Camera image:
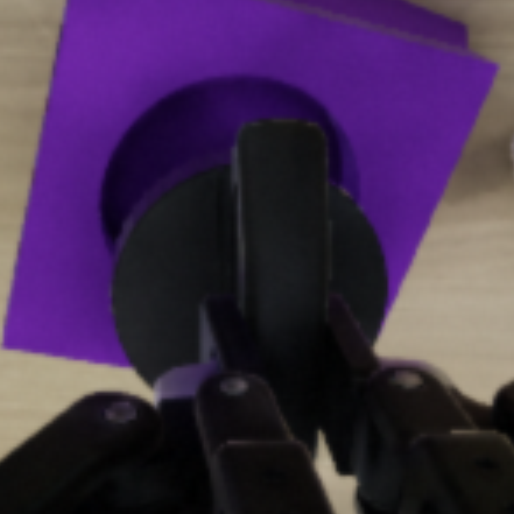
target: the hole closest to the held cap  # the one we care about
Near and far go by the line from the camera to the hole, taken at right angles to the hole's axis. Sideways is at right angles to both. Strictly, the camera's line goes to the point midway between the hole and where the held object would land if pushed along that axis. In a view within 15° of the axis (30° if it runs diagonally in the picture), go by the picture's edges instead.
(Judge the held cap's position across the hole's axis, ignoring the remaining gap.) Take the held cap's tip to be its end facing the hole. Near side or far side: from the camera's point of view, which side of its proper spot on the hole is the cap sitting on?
Far side
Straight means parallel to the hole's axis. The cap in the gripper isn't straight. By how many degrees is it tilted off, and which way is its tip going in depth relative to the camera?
12°, tip away from the camera
